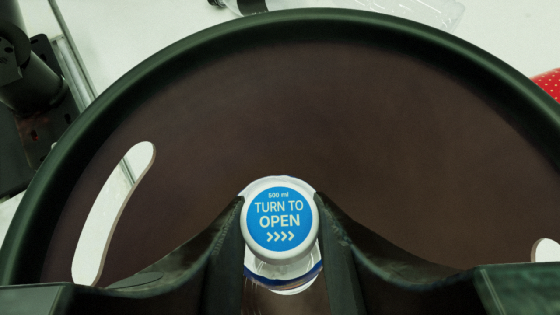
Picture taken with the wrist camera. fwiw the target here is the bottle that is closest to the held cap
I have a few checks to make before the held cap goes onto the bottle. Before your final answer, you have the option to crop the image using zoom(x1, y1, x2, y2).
zoom(180, 100, 390, 310)
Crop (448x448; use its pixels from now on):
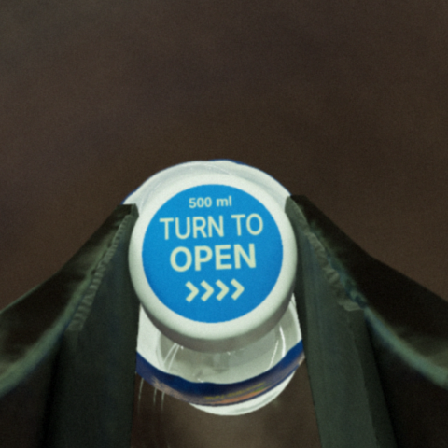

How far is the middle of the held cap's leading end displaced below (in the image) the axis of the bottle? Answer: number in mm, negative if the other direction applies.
10.8

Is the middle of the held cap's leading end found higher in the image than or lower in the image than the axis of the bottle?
lower

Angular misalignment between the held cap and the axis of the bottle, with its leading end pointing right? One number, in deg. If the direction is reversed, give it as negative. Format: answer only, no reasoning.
-1

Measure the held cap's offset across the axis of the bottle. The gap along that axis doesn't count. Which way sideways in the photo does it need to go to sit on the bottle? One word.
left

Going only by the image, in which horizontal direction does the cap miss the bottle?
Rightward

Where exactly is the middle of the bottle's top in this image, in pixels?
(197, 218)

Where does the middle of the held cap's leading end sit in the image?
(215, 270)

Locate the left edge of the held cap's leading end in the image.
(135, 270)

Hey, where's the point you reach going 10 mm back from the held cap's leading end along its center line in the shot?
(213, 257)

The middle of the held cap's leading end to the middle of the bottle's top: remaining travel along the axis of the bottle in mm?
1.3 mm

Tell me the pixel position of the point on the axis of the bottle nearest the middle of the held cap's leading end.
(197, 216)

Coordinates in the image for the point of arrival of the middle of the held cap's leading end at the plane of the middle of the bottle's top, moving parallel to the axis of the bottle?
(215, 271)
